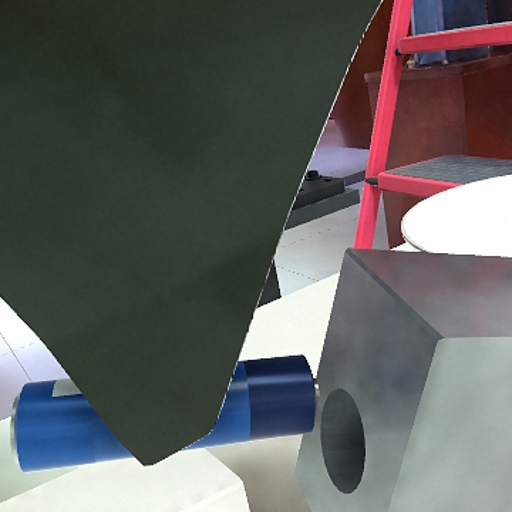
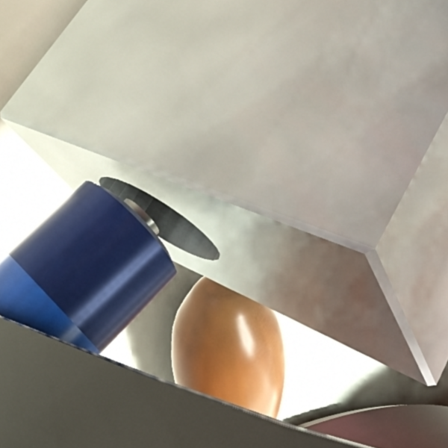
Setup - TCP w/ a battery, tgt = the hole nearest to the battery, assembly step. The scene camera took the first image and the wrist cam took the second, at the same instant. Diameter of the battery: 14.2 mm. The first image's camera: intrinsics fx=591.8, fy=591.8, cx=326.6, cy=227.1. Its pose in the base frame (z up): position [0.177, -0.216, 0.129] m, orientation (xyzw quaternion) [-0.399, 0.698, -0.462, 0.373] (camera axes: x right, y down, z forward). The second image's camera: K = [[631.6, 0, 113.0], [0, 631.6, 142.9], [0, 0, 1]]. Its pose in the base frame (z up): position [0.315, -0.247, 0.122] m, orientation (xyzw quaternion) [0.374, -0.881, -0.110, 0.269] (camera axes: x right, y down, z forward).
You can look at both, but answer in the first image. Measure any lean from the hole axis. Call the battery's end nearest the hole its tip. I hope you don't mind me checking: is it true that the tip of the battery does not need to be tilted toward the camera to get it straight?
Yes
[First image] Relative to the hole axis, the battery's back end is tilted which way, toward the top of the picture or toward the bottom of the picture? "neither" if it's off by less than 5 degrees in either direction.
neither
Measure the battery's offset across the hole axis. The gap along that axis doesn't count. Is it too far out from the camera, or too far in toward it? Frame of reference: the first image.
Too far out from the camera, 3.6 mm.
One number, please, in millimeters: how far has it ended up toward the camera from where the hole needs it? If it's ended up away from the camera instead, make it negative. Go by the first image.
-3.6 mm
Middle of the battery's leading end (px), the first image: (316, 391)
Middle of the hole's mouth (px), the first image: (341, 439)
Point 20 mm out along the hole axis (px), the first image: (232, 450)
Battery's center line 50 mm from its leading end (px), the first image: (20, 427)
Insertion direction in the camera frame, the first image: [0.90, 0.06, 0.42]
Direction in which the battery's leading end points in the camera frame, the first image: [0.96, -0.04, 0.26]
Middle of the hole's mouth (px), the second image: (157, 219)
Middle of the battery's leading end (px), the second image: (142, 215)
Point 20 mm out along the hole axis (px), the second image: (65, 360)
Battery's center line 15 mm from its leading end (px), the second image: (42, 314)
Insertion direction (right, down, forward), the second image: [0.55, -0.79, 0.27]
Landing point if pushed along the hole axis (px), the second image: (155, 196)
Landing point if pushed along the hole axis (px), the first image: (328, 391)
